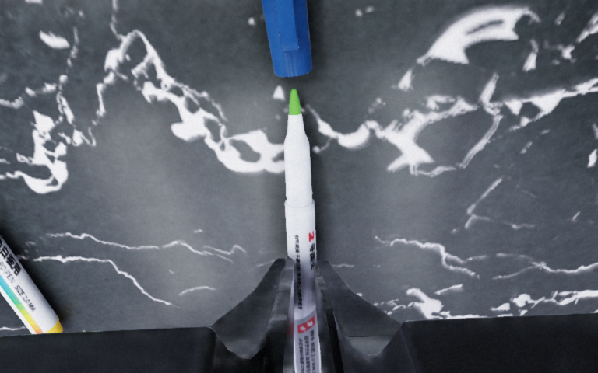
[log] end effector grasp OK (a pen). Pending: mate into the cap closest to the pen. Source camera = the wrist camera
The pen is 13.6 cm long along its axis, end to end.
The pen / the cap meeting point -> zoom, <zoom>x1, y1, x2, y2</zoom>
<zoom>210, 50, 390, 230</zoom>
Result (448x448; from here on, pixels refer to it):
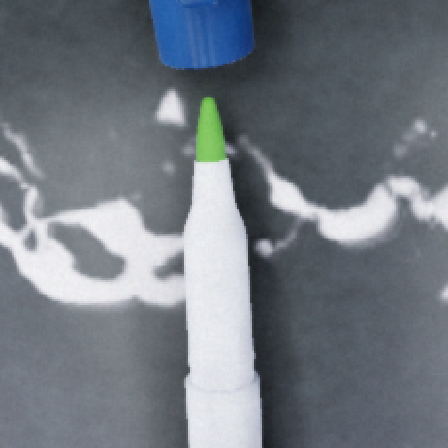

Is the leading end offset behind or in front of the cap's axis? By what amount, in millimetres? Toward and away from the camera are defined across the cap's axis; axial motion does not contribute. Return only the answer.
3.5 mm behind

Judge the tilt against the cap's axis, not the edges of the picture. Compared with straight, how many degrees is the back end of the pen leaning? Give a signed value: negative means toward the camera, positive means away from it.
-10°

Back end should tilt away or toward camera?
away

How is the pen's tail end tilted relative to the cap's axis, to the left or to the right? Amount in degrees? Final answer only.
5° left

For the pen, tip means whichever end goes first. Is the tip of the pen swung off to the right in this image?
Yes.

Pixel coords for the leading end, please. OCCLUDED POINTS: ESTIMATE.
(208, 96)

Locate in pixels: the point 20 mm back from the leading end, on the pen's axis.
(216, 255)

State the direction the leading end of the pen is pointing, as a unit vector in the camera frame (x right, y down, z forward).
[-0.05, -0.92, -0.38]

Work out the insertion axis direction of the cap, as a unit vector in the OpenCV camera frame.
[-0.13, -0.83, -0.54]

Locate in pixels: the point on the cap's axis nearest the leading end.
(214, 105)

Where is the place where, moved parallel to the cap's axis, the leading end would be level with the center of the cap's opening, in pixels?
(200, 44)
